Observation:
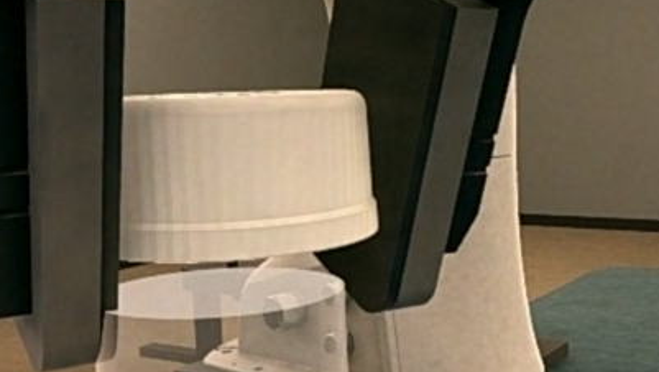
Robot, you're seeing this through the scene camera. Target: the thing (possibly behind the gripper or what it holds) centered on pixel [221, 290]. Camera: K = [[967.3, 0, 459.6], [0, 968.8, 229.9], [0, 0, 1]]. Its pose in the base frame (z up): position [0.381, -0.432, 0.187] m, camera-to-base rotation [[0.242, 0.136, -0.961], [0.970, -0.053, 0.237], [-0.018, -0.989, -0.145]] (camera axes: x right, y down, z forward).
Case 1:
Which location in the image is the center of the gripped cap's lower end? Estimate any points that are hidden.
(235, 235)

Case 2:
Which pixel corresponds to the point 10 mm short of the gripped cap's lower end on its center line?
(229, 142)

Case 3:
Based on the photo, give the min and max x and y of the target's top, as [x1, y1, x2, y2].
[91, 267, 343, 318]

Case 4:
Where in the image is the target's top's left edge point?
(90, 298)

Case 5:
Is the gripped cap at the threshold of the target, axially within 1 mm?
No

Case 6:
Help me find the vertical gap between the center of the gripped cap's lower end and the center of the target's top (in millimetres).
4.6

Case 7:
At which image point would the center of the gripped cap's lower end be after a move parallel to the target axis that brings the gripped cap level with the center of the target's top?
(237, 277)

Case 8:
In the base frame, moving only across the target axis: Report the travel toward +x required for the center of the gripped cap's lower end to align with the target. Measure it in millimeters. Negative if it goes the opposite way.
6.2

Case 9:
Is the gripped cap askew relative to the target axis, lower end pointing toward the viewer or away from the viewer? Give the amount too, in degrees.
1 degree away

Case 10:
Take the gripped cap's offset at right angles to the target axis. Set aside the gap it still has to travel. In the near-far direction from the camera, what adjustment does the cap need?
Move it nearer the camera.

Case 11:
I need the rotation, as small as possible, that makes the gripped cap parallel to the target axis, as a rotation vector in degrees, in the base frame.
[-1, -1, 0]

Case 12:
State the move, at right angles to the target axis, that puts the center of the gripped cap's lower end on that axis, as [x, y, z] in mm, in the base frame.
[6.2, -1.8, 0.0]

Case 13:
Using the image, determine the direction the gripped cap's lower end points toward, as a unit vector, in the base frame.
[-0.01, 0.01, -1.00]
